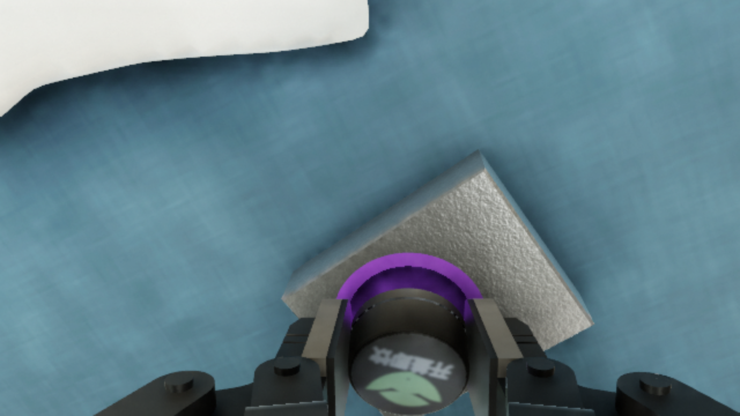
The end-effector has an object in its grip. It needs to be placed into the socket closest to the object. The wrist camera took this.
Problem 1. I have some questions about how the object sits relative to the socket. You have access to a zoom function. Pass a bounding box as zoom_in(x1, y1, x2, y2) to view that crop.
zoom_in(300, 186, 530, 416)
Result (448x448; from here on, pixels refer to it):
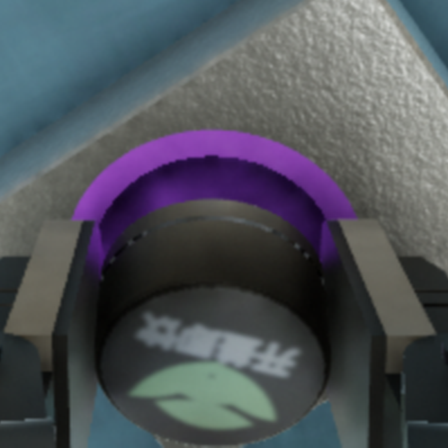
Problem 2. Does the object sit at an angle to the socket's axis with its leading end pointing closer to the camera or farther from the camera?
Closer
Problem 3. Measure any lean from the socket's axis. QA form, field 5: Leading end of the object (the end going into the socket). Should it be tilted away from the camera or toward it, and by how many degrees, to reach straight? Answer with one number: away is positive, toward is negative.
9.6°
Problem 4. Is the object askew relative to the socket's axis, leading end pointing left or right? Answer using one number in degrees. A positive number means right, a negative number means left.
-1.1
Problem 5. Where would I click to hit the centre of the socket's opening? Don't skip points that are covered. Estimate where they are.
[214, 265]
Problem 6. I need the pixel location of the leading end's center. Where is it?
[212, 286]
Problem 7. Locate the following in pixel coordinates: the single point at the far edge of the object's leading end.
[209, 365]
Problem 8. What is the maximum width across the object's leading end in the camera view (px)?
224
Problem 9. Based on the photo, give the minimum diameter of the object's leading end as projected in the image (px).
167
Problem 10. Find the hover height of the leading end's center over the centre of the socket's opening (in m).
0.0051
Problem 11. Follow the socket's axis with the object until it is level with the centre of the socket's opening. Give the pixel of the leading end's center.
[212, 265]
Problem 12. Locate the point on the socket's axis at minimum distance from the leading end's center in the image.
[213, 286]
